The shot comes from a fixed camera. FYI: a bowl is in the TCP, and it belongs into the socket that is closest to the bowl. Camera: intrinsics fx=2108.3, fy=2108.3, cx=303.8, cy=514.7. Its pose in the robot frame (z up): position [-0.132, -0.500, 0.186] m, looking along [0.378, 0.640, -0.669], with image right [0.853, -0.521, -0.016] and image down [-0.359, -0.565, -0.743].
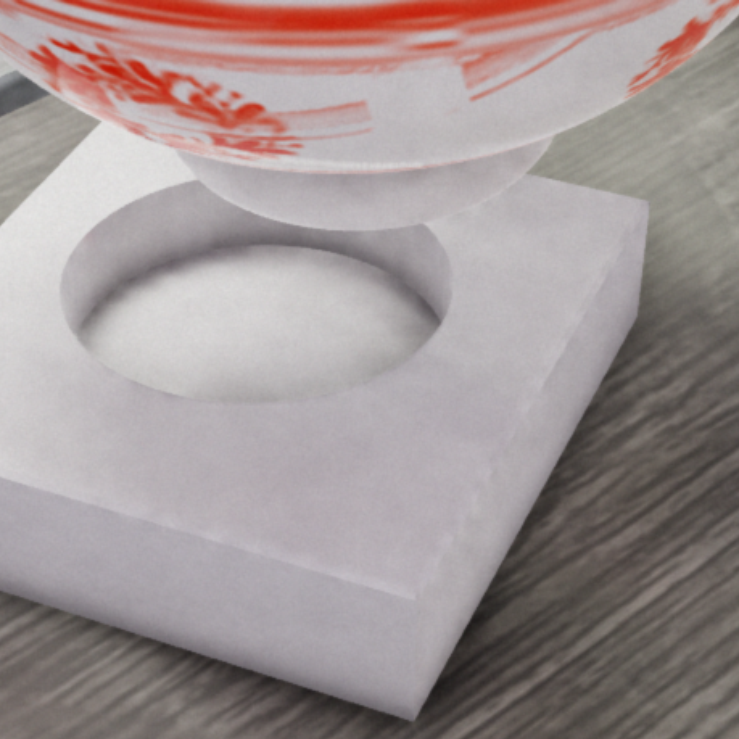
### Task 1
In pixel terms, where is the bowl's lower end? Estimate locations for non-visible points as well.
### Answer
[362, 110]
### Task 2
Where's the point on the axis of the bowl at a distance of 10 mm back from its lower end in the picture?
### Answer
[360, 42]
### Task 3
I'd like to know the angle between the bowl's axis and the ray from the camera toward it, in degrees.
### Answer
53.7
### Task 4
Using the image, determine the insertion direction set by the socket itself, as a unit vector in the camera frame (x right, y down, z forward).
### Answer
[0.02, 0.74, 0.67]
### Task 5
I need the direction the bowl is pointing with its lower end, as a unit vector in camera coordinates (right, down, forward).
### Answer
[0.04, 0.68, 0.73]
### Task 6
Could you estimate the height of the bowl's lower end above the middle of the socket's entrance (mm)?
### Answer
30.9
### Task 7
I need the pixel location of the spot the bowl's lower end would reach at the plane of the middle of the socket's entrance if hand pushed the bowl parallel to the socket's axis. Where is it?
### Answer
[361, 313]
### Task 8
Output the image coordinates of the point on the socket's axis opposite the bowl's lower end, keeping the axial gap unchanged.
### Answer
[249, 78]
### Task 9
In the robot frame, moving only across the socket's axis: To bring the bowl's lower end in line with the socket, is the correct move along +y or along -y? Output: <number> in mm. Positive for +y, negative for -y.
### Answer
14.1
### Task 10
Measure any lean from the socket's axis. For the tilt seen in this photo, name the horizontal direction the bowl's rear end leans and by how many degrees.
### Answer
Left, 1.7°
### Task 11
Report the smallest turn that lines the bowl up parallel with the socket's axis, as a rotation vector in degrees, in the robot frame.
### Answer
[-4, 4, 0]
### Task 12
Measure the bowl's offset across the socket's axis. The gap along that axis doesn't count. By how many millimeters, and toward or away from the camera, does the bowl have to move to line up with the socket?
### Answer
8.1 mm away from the camera.
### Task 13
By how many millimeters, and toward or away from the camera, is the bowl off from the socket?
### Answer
8.1 mm toward the camera.
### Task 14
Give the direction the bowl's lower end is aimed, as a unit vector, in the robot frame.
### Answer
[0.07, 0.06, -1.00]
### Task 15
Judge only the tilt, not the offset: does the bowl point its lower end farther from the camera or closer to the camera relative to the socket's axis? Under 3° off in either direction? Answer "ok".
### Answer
Farther
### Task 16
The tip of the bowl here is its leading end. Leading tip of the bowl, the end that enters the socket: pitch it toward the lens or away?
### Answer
Toward the lens
